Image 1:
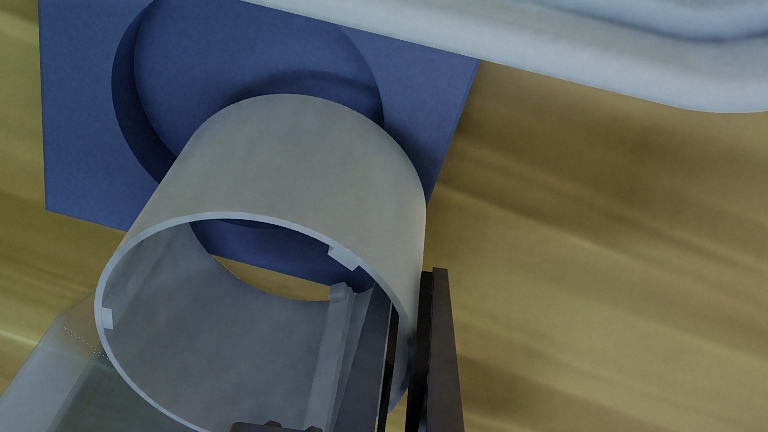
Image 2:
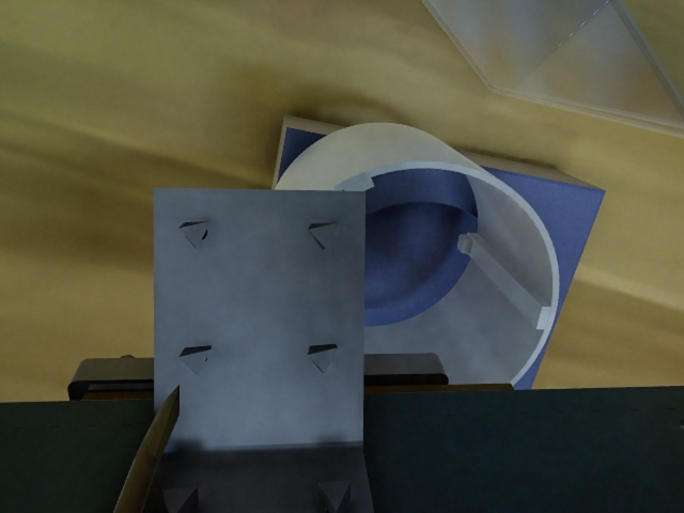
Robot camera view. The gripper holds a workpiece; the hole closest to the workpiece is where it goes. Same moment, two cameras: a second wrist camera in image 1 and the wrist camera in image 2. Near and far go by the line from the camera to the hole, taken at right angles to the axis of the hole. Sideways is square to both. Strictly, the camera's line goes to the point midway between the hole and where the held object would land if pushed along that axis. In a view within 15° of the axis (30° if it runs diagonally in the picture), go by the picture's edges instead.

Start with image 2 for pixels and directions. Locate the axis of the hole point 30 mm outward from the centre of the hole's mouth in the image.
[432, 339]
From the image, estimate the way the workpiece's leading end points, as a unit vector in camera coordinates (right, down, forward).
[-0.10, -0.37, 0.92]
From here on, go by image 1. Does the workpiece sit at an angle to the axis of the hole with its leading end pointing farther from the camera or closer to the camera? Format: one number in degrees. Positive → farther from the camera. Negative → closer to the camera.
1
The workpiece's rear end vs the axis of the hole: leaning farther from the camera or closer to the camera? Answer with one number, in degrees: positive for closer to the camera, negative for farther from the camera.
1
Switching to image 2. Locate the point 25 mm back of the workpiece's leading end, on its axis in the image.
[388, 259]
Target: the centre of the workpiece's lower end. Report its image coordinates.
[375, 234]
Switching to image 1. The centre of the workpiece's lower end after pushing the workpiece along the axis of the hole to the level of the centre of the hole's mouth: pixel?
[301, 205]
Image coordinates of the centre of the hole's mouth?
[247, 118]
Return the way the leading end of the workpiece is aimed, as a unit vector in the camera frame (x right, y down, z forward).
[0.09, -0.56, 0.82]
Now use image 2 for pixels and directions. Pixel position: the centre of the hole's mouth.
[412, 303]
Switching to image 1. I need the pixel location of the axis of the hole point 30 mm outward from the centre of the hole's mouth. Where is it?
[218, 169]
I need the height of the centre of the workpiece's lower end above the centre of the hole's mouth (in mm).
2.7
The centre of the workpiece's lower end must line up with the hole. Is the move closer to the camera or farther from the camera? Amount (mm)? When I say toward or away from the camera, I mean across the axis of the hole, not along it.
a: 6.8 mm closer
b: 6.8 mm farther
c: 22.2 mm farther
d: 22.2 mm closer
d
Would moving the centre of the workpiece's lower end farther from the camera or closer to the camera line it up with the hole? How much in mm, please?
22.2 mm closer
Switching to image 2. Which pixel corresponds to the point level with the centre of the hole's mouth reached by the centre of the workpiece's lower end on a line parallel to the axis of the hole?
[374, 232]
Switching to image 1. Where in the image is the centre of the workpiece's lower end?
[300, 210]
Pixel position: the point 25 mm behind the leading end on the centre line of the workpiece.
[284, 256]
